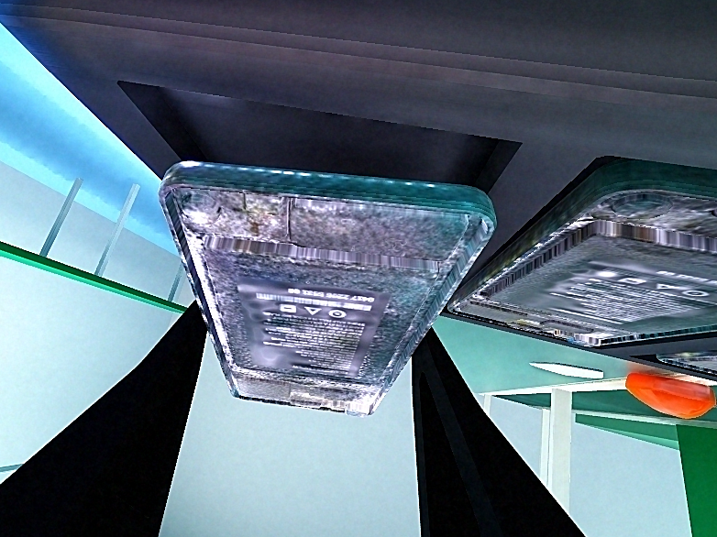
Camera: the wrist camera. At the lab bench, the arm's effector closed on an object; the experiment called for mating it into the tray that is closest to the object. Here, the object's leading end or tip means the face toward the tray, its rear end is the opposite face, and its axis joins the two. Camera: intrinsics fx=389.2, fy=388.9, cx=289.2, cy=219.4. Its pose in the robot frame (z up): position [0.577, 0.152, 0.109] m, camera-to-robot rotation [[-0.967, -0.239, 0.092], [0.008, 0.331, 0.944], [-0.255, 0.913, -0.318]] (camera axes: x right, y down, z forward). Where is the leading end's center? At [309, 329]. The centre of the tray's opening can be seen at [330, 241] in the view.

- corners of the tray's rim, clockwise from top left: [116, 80], [534, 125], [411, 303], [276, 272]
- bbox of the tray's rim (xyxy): [116, 80, 534, 303]
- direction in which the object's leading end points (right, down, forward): [0.12, -0.76, 0.63]
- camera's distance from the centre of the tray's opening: 16.1 cm
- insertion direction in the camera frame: [0.26, -0.91, 0.32]
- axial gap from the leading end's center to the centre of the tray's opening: 36.2 mm
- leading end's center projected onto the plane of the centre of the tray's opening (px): [330, 241]
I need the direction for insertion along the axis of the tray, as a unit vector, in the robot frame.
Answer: [0.00, 0.00, -1.00]
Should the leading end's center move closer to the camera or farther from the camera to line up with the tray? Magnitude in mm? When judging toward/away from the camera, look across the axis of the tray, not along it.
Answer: farther, 0.4 mm
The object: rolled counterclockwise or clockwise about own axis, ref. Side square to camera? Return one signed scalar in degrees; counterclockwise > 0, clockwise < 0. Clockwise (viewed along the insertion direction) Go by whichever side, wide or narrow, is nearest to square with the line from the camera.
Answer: -0.2
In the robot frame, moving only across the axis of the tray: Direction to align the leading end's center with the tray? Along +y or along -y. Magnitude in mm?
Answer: +y, 0.4 mm
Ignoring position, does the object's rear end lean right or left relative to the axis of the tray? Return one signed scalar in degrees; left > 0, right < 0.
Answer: -7.4
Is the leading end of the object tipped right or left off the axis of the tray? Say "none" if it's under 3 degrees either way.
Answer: left
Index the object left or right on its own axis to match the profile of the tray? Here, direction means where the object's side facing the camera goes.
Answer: left
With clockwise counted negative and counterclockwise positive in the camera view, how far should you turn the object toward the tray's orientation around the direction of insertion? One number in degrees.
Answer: +6.5°
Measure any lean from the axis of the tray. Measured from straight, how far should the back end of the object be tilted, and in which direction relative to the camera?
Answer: 20.3°, away from the camera
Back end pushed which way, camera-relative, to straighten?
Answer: Away from the camera.
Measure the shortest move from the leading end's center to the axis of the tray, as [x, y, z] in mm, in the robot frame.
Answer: [-0.1, 0.4, 0.0]
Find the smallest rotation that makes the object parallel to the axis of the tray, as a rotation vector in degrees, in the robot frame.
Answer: [-20, 7, 0]
